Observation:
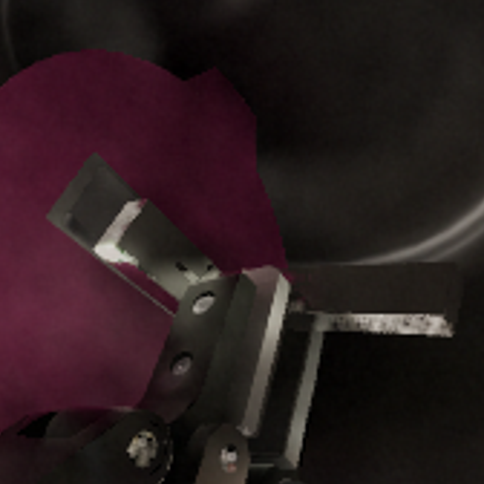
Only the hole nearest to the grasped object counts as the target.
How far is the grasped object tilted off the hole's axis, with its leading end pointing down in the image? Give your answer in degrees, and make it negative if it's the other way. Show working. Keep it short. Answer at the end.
Leading end at [184, 295]
50 mm back along its center line: [364, 287]
If it were straight, that would be at [369, 261]
The difference has a component of 23.5 px down in the image
At about 5.08 px/mm, that's 23.5 / 5.08 = 4.6 mm
Its tail end leans asin(4.6 / 50) = 5° that way, so its leading end points up in the image
So: -5
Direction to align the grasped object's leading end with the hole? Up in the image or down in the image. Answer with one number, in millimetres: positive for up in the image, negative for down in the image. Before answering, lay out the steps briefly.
Leading end at [184, 295], hole at [165, 269]
Gap along the axis ≈ 4.7 mm
Pushed straight in, it lands at [171, 297]
Its miss has a component of 28.6 px down in the image
Scale that way ≈ 3.89 px/mm
Offset = 28.6 / 3.89 = 7.4 mm
So: +7.4
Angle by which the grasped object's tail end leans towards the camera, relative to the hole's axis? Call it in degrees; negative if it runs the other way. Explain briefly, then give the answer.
If it were straight, the grasped object would be seen about 48° from end-on
It's seen about 44° from end-on
Its tail end leans 48 - 44 = 4° closer to the camera, so its leading end points farther from the camera
So: +4
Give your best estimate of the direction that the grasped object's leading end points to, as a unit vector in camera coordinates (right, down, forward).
[-0.71, 0.02, 0.70]
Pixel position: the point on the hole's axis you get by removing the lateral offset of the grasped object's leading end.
[179, 266]
